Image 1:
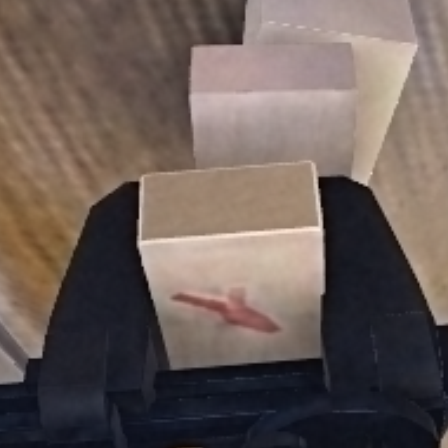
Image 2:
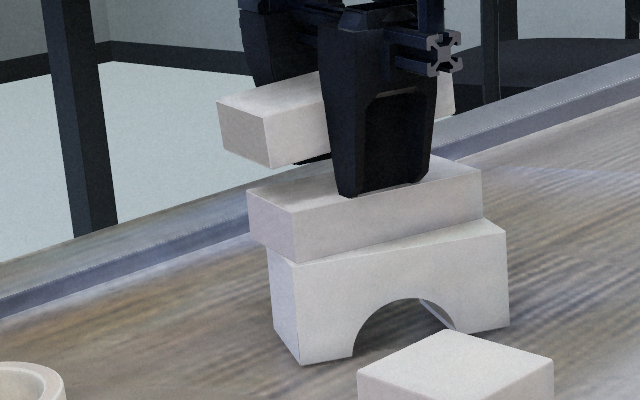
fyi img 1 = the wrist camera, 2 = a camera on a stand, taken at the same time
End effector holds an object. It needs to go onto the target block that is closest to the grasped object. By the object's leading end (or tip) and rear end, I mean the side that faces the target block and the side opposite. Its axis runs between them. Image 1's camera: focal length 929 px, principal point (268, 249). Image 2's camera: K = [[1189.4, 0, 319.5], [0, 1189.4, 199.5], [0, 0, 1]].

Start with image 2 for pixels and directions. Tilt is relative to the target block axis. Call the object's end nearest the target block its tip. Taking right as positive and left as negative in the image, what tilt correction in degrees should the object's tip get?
-3°
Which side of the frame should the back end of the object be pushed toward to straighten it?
Right
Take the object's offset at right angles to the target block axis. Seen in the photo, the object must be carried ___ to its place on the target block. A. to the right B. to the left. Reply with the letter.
A
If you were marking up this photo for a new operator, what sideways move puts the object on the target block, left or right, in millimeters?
Right, 5.6 mm
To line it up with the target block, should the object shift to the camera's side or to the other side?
the camera's side
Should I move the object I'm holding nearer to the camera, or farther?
I should move it nearer.
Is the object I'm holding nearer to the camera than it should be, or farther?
It's farther than it should be.
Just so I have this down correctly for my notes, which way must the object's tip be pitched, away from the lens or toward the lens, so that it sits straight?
Toward
